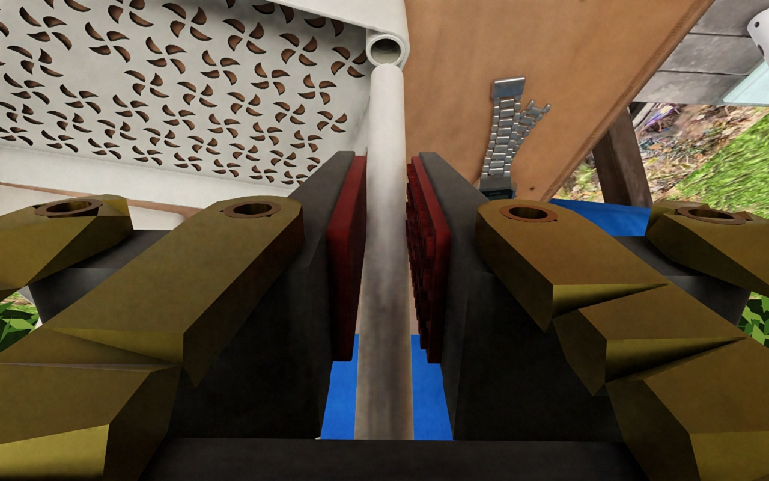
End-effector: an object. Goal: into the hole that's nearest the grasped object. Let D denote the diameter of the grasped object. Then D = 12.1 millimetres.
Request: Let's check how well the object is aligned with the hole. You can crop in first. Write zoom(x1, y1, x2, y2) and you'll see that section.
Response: zoom(270, 0, 480, 210)
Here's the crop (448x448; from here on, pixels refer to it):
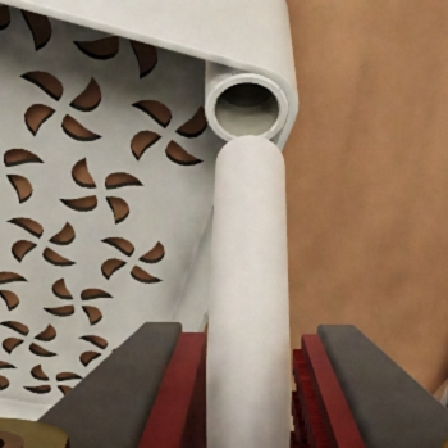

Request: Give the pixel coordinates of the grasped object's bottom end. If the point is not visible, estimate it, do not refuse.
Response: (250, 166)

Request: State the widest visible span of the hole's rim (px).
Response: 64 px

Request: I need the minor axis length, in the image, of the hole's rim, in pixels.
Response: 54 px

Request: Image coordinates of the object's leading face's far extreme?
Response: (250, 196)

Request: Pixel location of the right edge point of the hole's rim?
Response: (279, 111)

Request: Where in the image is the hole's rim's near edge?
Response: (246, 83)

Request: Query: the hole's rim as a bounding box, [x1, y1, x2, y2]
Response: [215, 84, 278, 138]

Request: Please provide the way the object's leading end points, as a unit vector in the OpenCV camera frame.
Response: [0.01, -0.83, 0.56]

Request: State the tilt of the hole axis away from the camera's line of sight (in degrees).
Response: 40 deg

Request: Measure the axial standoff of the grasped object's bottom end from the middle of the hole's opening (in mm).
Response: 20.4 mm

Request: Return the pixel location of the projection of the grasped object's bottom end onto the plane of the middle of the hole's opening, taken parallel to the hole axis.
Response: (248, 86)

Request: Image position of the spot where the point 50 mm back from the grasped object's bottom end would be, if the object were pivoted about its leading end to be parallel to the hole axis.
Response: (254, 408)

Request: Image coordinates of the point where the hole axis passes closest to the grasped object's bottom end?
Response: (248, 191)

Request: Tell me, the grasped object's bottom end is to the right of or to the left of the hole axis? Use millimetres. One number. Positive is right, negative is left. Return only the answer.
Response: 0.4

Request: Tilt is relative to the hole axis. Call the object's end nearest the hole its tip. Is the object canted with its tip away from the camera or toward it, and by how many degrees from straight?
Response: Tip away from the camera, 9°

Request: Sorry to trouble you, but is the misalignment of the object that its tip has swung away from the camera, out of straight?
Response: Yes

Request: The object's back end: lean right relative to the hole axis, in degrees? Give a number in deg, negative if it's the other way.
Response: -1

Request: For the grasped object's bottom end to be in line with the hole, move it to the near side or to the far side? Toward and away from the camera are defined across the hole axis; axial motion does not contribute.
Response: far side

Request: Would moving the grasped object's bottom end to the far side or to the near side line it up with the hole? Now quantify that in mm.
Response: far side, 5.7 mm

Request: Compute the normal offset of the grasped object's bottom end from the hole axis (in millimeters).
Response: 5.8 mm
